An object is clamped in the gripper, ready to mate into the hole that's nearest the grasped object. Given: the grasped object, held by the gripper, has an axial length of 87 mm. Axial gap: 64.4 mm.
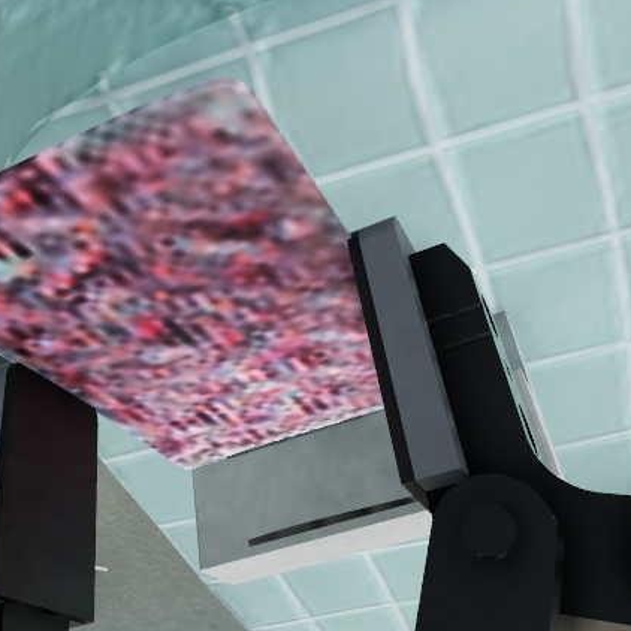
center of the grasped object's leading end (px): [311, 429]
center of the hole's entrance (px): [344, 516]
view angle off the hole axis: 24.3°
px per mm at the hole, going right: 3.6
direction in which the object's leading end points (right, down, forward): [0.45, 0.49, 0.74]
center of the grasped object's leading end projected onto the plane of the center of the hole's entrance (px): [406, 511]
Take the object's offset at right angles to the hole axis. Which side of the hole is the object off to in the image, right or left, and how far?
Right, 17.0 mm
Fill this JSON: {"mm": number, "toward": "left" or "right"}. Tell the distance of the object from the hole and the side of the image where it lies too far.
{"mm": 17.0, "toward": "right"}
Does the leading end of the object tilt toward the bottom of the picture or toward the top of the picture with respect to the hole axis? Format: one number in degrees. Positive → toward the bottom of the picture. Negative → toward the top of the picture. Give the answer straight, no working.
0.8
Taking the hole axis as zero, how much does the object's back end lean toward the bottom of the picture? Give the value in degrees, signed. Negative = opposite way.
-0.8
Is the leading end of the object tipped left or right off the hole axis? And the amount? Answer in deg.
0.3° right
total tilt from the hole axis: 0.9°
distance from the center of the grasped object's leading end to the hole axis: 17.0 mm
